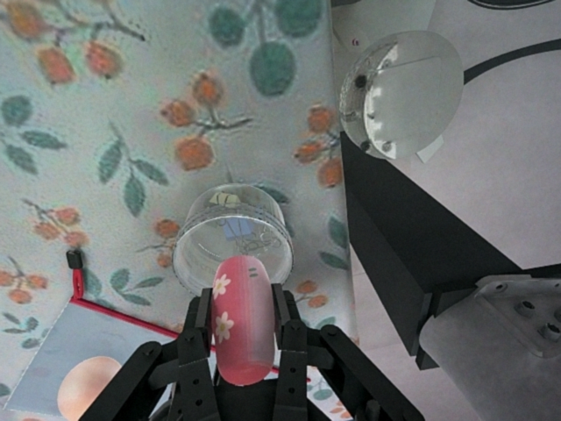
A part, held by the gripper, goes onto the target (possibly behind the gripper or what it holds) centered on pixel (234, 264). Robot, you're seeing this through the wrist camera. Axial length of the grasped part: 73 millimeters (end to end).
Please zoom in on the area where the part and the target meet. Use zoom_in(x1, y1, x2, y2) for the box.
zoom_in(0, 91, 330, 421)
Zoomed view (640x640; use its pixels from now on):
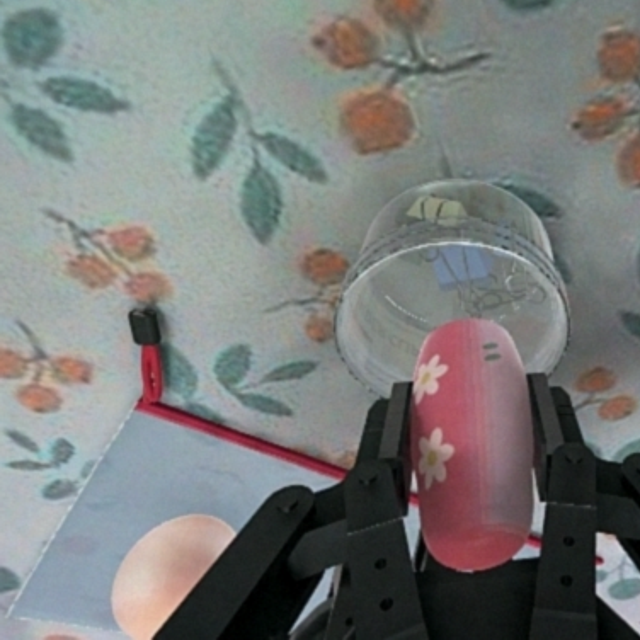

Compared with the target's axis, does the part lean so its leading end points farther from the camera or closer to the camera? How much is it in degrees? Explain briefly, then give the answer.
If it were straight, the part would be seen about 43° from end-on
It's seen about 54° from end-on
Its tail end leans 54 - 43 = 11° farther from the camera, so its leading end points closer to the camera
Answer: 11° closer

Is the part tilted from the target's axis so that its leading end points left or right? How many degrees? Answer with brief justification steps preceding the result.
Leading end at [467, 346]
50 mm back along its center line: [475, 480]
If it were straight, that would be at [464, 464]
The difference has a component of 12.5 px right
At about 3.34 px/mm, that's 12.5 / 3.34 = 3.7 mm
Its tail end leans asin(3.7 / 50) = 4° that way, so its leading end points left
Answer: 4° left

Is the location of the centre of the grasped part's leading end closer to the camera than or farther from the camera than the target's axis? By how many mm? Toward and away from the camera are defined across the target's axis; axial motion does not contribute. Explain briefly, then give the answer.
Leading end at [467, 346], target at [455, 335]
Gap along the axis ≈ 13.1 mm
Pushed straight on, it lands at [468, 324]
Its miss has a component of 12.1 px closer to the camera
Scale that way ≈ 1.92 px/mm
Offset = 12.1 / 1.92 = 6.3 mm
Answer: 6.3 mm closer
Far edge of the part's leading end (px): [465, 372]
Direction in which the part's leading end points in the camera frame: [-0.16, -0.66, 0.74]
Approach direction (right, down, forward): [-0.11, -0.51, 0.85]
